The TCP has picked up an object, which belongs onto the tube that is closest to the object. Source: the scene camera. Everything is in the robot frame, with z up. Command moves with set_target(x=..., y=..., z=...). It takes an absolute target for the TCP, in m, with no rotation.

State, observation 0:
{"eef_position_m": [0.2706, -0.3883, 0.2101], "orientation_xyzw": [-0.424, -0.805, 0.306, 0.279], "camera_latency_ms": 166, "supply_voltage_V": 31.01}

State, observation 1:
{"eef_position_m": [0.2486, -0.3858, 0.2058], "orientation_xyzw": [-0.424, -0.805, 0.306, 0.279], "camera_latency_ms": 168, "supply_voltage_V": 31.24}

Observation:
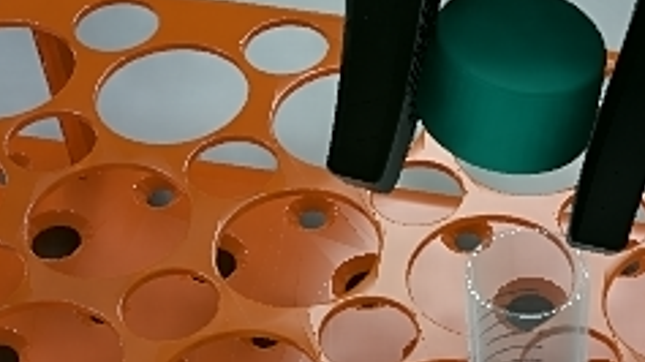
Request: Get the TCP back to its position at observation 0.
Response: set_target(x=0.2706, y=-0.3883, z=0.2101)

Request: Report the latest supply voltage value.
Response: 31.24 V

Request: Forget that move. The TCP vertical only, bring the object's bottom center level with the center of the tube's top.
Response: set_target(x=0.2486, y=-0.3858, z=0.1789)

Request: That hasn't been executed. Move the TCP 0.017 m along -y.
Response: set_target(x=0.2486, y=-0.4028, z=0.2058)
